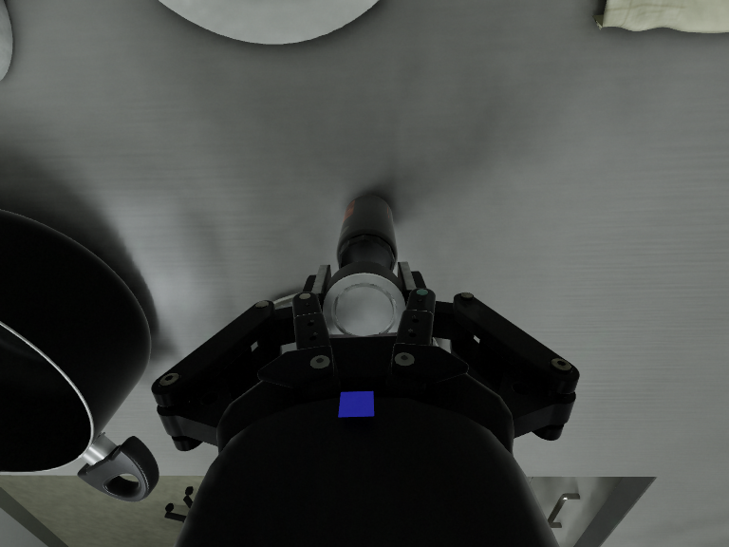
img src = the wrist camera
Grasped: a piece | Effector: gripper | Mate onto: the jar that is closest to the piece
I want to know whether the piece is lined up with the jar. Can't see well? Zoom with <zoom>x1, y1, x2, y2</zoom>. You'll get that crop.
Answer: <zoom>300, 220, 430, 350</zoom>
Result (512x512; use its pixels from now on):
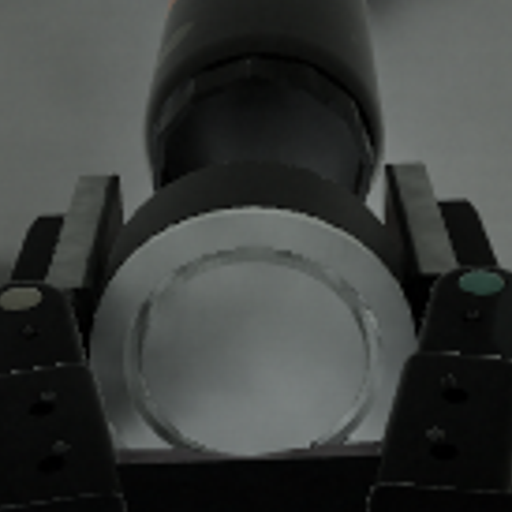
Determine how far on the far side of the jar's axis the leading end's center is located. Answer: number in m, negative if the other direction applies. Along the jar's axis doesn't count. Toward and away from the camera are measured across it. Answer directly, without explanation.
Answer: 0.0002
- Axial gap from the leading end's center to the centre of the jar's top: 0.0340 m
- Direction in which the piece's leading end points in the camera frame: [0.01, -0.41, 0.91]
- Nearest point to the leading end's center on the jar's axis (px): (257, 298)
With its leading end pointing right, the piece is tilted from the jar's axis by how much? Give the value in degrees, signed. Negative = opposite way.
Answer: -0.8
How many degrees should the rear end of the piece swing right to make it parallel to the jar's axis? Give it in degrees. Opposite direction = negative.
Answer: -0.8
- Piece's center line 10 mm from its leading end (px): (253, 336)
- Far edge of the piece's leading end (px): (249, 426)
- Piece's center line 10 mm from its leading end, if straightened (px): (252, 344)
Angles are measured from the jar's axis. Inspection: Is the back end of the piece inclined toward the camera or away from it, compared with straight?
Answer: The back end is inclined 7.0° toward the camera.
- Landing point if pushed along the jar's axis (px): (259, 177)
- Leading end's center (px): (254, 299)
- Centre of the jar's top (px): (261, 176)
